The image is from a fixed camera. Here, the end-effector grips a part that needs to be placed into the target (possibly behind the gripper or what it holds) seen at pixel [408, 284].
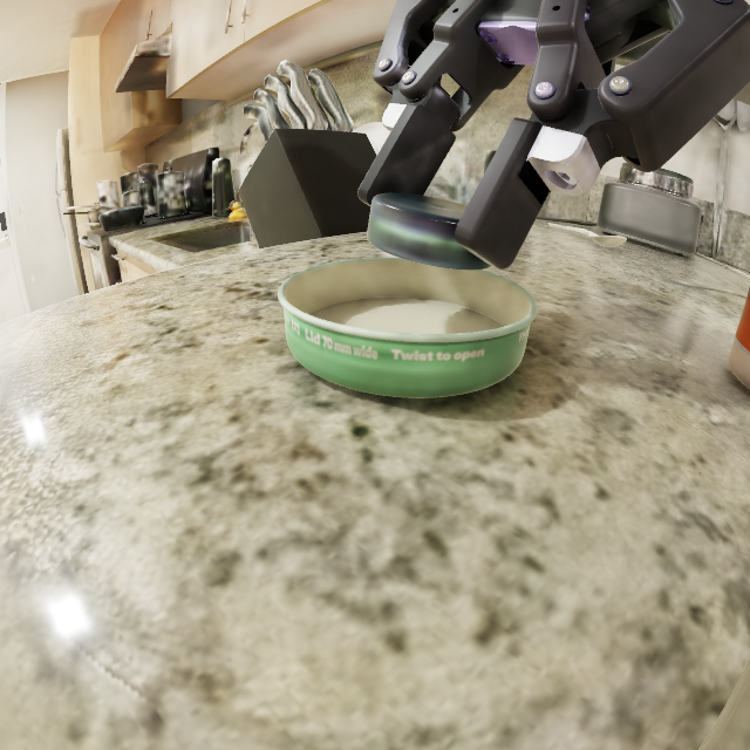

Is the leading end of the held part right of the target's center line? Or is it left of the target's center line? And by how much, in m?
0.0059 m right
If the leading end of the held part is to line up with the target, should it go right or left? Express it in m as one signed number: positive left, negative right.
0.0059
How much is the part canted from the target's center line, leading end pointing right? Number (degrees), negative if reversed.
-7.3
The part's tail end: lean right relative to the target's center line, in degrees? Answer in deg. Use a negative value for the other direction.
7.3
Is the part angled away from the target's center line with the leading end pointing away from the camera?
yes
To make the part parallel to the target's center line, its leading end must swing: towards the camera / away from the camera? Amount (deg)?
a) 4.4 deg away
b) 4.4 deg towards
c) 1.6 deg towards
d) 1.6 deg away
b
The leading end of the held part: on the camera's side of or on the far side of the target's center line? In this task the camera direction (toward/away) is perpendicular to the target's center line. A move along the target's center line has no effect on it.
far side
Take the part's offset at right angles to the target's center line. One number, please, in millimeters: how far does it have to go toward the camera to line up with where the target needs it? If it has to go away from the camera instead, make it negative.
+14.1 mm
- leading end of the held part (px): (430, 247)
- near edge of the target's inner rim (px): (401, 331)
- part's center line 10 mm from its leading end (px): (436, 216)
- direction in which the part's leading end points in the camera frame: [-0.14, 0.81, 0.56]
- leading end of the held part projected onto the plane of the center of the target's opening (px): (429, 273)
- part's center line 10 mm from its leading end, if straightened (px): (432, 215)
